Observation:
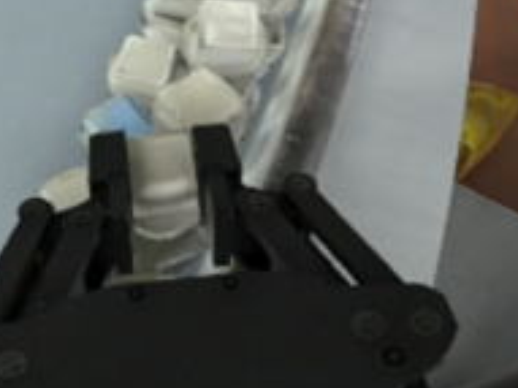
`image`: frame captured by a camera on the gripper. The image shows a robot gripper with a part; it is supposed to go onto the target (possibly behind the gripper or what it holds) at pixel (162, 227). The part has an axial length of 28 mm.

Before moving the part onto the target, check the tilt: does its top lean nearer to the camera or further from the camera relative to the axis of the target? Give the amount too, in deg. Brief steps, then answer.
If it were straight, the part would be seen about 20° from end-on
It's seen about 21° from end-on
Its top leans 21 - 20 = 1° further from the camera, so its lower end points nearer to the camera
Answer: 1° further
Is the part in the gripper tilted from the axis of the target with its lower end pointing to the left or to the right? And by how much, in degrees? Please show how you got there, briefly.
Lower end at (159, 207)
20 mm back along its center line: (160, 178)
If it were straight, that would be at (162, 179)
The difference has a component of 1.7 px to the left
At about 4.02 px/mm, that's 1.7 / 4.02 = 0.4 mm
Its top leans asin(0.4 / 20) = 1° that way, so its lower end points to the right
Answer: 1° right
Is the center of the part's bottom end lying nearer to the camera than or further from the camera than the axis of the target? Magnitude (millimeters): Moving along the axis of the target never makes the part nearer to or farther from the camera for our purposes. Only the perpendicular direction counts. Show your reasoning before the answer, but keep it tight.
Lower end at (159, 207), target at (162, 227)
Gap along the axis ≈ 10.2 mm
Pushed straight on, it lands at (157, 219)
Its miss has a component of 7.5 px further from the camera
Scale that way ≈ 3.28 px/mm
Offset = 7.5 / 3.28 = 2.3 mm
Answer: 2.3 mm further
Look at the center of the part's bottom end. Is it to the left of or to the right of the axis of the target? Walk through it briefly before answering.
Lower end at (159, 207), target at (162, 227)
Gap along the axis ≈ 10.2 mm
Pushed straight on, it lands at (157, 219)
Its miss has a component of 6.0 px to the left
Scale that way ≈ 3.51 px/mm
Offset = 6.0 / 3.51 = 1.7 mm
Answer: Left
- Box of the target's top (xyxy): [115, 183, 210, 272]
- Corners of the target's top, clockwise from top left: (115, 207), (182, 183), (210, 246), (141, 272)
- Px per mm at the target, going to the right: 3.5
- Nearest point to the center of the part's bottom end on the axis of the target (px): (164, 215)
